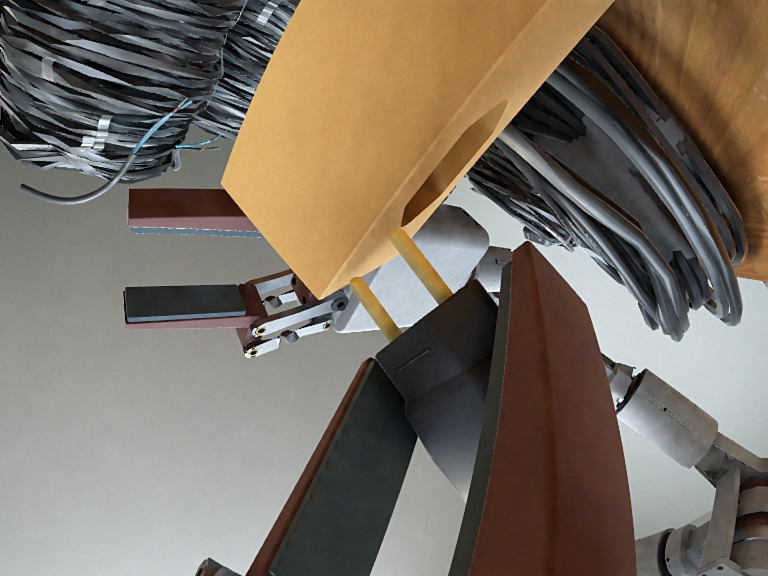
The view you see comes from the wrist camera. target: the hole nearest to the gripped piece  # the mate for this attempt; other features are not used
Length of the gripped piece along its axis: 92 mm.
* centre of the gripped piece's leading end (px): (371,256)
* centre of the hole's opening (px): (452,166)
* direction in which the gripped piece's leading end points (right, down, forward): [-0.59, -0.79, 0.16]
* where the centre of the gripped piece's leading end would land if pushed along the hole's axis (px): (364,249)
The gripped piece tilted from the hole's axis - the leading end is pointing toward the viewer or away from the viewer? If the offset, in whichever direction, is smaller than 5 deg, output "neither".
neither
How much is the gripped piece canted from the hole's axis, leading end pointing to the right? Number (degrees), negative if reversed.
6
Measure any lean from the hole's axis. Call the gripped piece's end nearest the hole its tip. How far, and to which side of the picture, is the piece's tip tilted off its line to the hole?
6° to the right
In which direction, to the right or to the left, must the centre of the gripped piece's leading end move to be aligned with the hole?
right
